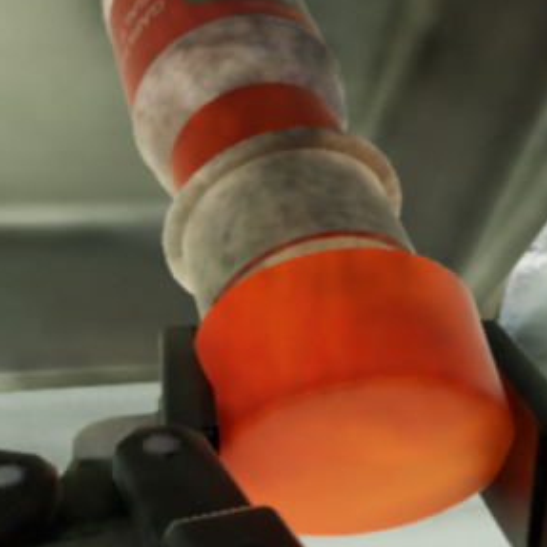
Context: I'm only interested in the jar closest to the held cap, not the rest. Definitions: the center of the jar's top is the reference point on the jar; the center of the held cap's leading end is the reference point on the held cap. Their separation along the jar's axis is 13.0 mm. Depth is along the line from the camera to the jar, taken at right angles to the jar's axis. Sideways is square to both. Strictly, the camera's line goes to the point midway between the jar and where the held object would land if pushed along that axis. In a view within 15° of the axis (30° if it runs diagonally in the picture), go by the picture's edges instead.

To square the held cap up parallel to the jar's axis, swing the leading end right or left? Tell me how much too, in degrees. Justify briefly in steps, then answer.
Leading end at (333, 339)
20 mm back along its center line: (357, 452)
If it were straight, that would be at (376, 444)
The difference has a component of 21.3 px left
At about 7.11 px/mm, that's 21.3 / 7.11 = 3.0 mm
Its rear end leans asin(3.0 / 20) = 9° that way, so its leading end points right
=> left, 9°
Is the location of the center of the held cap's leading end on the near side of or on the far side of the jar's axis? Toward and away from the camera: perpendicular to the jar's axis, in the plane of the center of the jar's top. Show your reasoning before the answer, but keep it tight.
Leading end at (333, 339), jar at (317, 314)
Gap along the axis ≈ 13.0 mm
Pushed straight on, it lands at (309, 280)
Its miss has a component of 34.6 px to the near side
Scale that way ≈ 3.91 px/mm
Offset = 34.6 / 3.91 = 8.8 mm
=> near side
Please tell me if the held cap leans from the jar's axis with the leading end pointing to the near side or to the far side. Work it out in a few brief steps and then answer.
Leading end at (333, 339)
20 mm back along its center line: (357, 452)
If it were straight, that would be at (376, 444)
The difference has a component of 2.9 px to the far side
At about 3.86 px/mm, that's 2.9 / 3.86 = 0.8 mm
Its rear end leans asin(0.8 / 20) = 2° that way, so its leading end points to the near side
=> near side
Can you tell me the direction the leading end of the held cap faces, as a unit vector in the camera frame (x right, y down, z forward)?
[-0.06, -0.74, 0.67]
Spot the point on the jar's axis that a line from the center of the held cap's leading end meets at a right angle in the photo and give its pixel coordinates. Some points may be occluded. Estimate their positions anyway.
(340, 373)
